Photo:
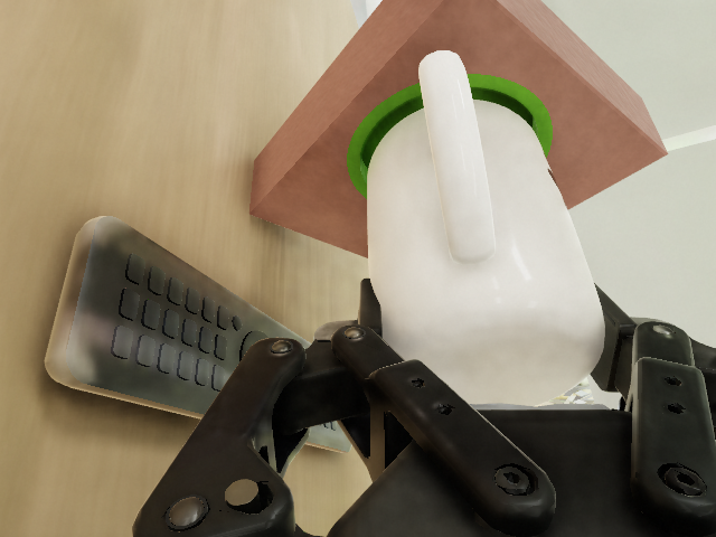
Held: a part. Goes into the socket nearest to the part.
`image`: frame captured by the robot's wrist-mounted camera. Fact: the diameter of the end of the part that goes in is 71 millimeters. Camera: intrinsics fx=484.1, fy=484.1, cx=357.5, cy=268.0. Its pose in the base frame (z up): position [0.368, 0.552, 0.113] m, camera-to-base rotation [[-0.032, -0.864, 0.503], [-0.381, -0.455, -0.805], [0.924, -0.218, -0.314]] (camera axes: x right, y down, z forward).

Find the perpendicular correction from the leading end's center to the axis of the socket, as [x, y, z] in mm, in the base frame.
[0.0, 3.2, -0.6]

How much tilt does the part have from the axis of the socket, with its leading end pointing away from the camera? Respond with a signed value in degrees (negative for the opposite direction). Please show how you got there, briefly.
Leading end at (452, 175)
50 mm back along its center line: (470, 266)
If it were straight, that would be at (470, 281)
The difference has a component of 12.7 px toward the camera
At about 1.33 px/mm, that's 12.7 / 1.33 = 9.5 mm
Its back end leans asin(9.5 / 50) = 11° that way, so its leading end points away from the camera
Answer: 11

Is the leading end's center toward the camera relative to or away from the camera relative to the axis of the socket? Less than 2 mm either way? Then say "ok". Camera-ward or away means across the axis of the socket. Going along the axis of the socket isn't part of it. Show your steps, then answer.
Leading end at (452, 175), socket at (447, 159)
Gap along the axis ≈ 6.7 mm
Pushed straight in, it lands at (450, 163)
Its miss has a component of 5.0 px away from the camera
Scale that way ≈ 1.6 px/mm
Offset = 5.0 / 1.6 = 3.1 mm
Answer: away

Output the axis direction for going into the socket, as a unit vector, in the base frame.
[1.00, 0.00, 0.00]

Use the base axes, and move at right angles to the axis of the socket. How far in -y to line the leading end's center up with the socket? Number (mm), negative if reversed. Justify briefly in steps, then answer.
Move right ≈ -0.9 mm, along [0.00, -0.12, 0.99]
Move away from the camera ≈ -3.1 mm, along [0.00, -0.99, -0.12]
y: -0.9 × -0.12 + -3.1 × -0.99 = 3.2 mm
Answer: -3.2

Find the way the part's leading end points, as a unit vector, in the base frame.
[0.98, -0.19, -0.04]

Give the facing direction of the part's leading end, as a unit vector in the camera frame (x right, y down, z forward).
[0.00, -0.75, 0.66]
